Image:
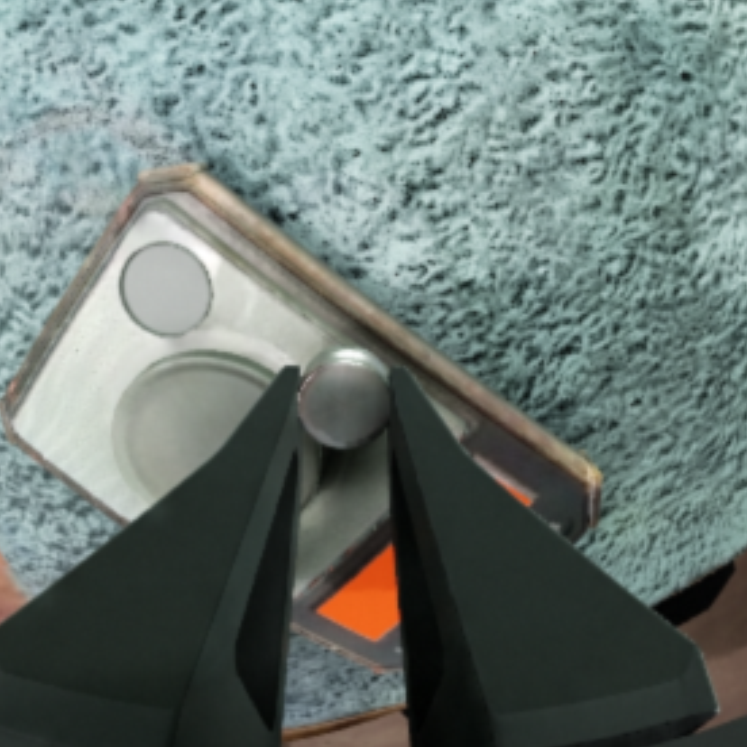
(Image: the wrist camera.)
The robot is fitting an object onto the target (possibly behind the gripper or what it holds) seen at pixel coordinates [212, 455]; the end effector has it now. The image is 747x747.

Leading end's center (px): (345, 386)
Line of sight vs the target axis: 33°
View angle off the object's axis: 19°
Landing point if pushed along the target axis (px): (345, 379)
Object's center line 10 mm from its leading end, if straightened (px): (344, 409)
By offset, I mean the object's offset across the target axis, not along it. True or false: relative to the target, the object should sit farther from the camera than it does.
True
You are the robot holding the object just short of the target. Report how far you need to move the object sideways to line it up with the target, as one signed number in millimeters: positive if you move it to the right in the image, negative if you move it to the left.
-22 mm
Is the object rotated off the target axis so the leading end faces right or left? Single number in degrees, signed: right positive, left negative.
1
